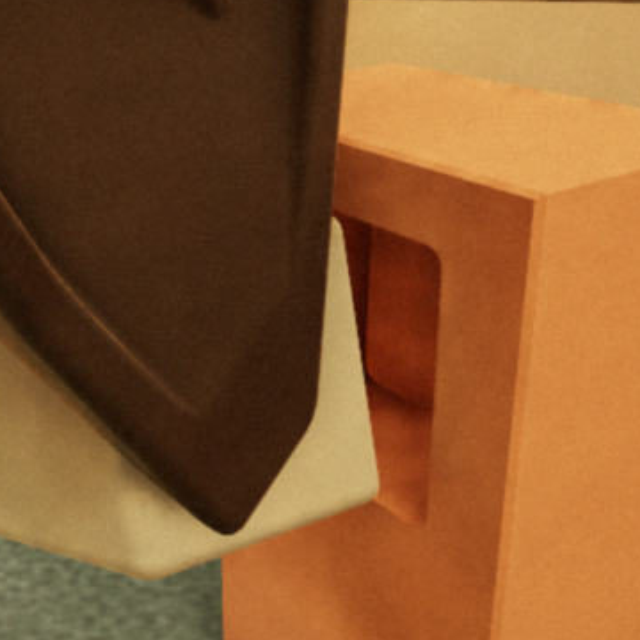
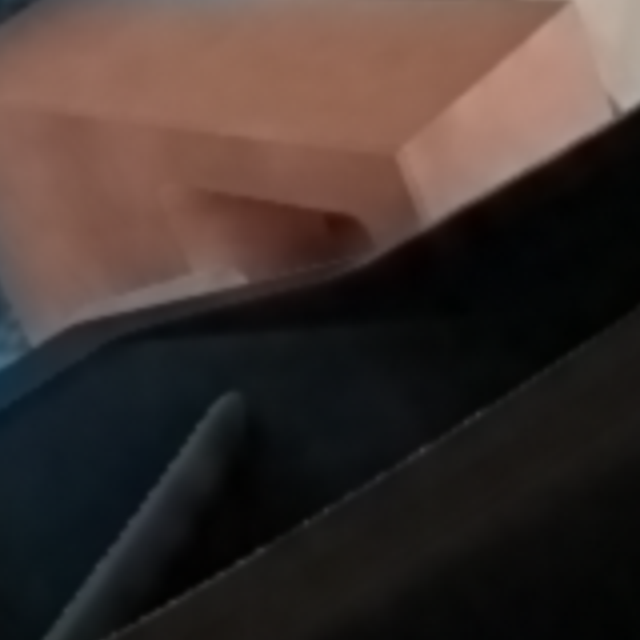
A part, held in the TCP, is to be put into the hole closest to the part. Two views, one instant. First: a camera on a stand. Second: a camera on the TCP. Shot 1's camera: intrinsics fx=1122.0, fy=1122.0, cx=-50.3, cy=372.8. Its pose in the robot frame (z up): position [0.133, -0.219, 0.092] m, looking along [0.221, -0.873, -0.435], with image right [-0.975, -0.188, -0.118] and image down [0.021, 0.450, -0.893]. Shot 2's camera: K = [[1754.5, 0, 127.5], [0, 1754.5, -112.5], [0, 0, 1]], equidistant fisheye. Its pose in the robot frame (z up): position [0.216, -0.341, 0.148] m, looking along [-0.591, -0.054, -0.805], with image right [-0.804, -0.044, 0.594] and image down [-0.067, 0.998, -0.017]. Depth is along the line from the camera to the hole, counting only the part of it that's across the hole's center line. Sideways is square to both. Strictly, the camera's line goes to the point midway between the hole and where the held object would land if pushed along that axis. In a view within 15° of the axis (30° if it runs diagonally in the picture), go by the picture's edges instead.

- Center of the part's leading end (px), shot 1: [263, 356]
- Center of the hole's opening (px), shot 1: [329, 344]
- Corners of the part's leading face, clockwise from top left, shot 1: [158, 238], [351, 208], [391, 500], [194, 470]
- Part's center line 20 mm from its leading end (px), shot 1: [71, 404]
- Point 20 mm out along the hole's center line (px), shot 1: [128, 401]
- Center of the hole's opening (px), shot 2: [308, 334]
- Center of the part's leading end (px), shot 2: [256, 387]
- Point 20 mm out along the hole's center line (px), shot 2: [128, 487]
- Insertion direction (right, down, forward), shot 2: [0.71, -0.45, 0.54]
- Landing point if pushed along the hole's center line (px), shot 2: [315, 337]
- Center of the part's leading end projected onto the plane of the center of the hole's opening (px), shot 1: [329, 337]
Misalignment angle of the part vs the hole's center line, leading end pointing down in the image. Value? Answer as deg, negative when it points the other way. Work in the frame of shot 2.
-11
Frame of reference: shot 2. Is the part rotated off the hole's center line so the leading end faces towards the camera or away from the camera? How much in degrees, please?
0°
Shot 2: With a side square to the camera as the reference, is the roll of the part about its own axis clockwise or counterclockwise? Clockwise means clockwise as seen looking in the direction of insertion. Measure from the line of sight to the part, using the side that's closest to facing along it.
Clockwise
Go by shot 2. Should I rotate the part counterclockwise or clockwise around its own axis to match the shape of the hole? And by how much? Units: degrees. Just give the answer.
Clockwise, 19°
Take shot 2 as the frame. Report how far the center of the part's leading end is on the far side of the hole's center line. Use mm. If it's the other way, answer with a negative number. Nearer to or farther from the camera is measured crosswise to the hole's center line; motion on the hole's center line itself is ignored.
-1
